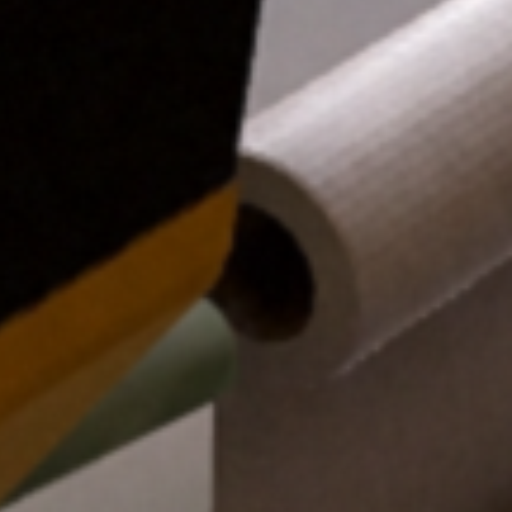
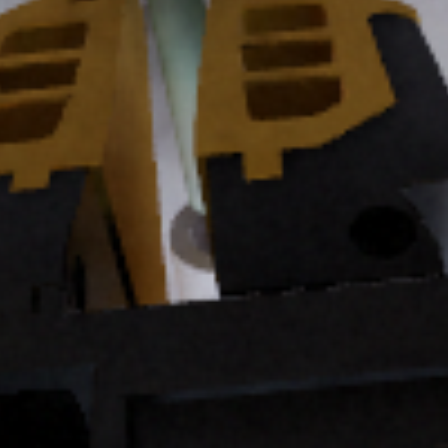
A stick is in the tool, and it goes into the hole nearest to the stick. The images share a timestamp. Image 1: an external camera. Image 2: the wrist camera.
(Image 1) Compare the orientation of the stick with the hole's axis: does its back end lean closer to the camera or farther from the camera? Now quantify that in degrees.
closer, 4°
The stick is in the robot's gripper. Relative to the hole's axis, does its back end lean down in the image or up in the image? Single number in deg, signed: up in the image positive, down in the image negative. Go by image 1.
5
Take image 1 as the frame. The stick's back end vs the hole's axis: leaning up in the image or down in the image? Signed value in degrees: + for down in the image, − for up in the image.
-5
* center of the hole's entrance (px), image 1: (253, 273)
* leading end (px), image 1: (191, 346)
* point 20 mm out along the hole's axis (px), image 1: (64, 394)
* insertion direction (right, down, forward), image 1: [0.68, -0.45, 0.57]
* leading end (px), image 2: (211, 194)
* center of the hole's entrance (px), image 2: (219, 231)
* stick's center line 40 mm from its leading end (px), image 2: (184, 46)
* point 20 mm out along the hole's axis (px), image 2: (208, 156)
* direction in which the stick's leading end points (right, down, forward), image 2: [0.10, 0.60, 0.79]
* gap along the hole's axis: 7.9 mm
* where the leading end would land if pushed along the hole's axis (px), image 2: (215, 222)
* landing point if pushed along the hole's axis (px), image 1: (263, 299)
